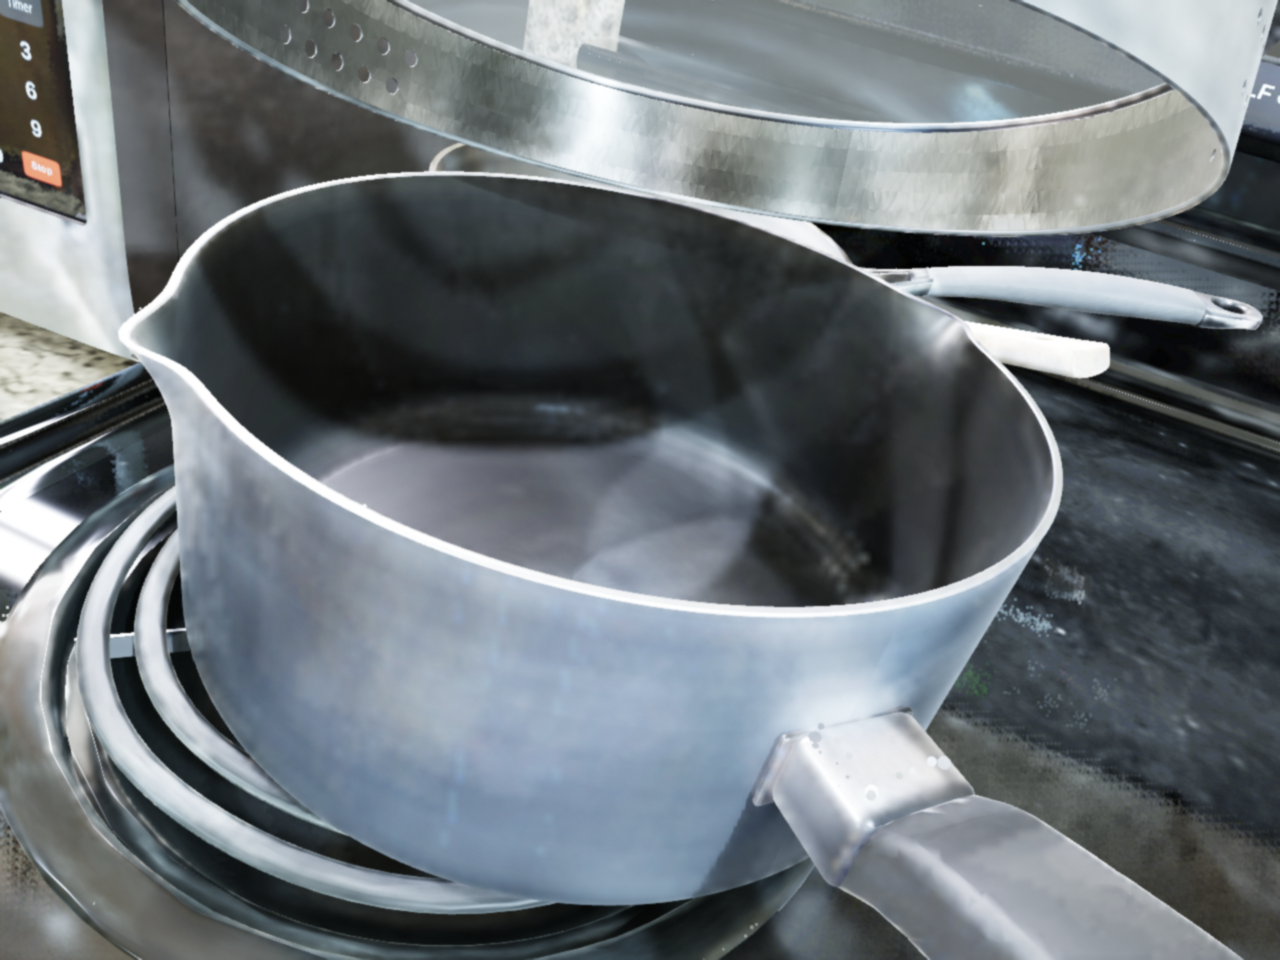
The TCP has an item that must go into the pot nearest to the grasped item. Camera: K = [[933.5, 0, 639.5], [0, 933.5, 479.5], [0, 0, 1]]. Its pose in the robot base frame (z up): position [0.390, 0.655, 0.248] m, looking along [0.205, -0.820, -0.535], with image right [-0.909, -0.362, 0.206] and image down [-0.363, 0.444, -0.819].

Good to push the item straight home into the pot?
Not yet. Tilt the item's back end 24 degrees towards the camera, pivoting on its bottom. Move the item 8.9 mm away from the camera. Then push it straight in.
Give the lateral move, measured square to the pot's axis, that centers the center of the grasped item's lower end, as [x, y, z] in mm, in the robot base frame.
[2.8, -8.5, 0.0]
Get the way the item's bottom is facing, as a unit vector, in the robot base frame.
[-0.14, 0.39, -0.91]
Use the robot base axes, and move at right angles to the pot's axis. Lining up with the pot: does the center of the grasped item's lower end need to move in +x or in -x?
+x
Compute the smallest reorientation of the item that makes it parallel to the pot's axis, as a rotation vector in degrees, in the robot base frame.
[-23, -8, 0]
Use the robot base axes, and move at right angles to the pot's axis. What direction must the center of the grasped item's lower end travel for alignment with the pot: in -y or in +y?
-y
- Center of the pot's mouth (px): (635, 325)
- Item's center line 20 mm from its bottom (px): (701, 30)
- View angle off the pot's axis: 67 degrees
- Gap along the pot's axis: 48.0 mm
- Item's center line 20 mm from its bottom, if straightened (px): (704, 25)
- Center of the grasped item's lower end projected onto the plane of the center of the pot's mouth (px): (633, 341)
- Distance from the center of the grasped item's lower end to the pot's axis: 8.9 mm
